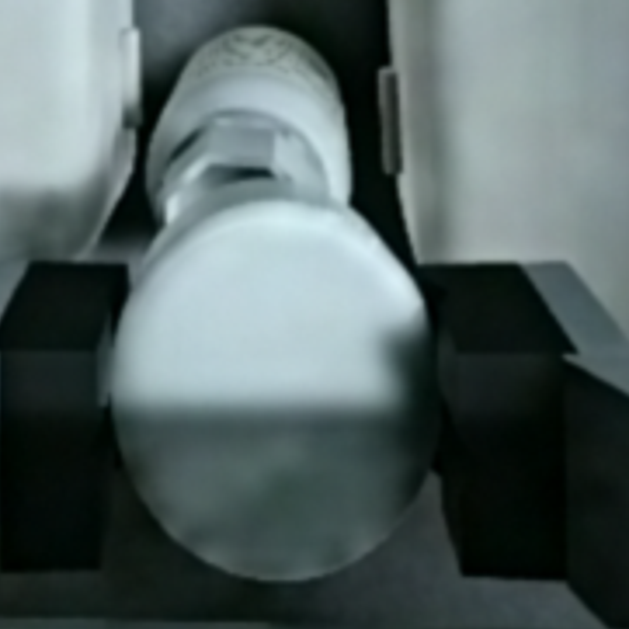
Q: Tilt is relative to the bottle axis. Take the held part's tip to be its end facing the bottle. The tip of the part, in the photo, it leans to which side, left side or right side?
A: left
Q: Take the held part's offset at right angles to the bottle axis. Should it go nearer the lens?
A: No
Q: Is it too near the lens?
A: Yes
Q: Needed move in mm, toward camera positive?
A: -4.6 mm
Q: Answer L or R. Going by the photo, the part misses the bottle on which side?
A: R
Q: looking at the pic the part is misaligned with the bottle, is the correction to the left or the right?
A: to the left
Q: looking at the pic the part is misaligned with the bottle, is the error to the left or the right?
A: to the right
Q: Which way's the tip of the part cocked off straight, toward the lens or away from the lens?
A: Away
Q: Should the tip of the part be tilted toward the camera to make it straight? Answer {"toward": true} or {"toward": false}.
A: {"toward": true}
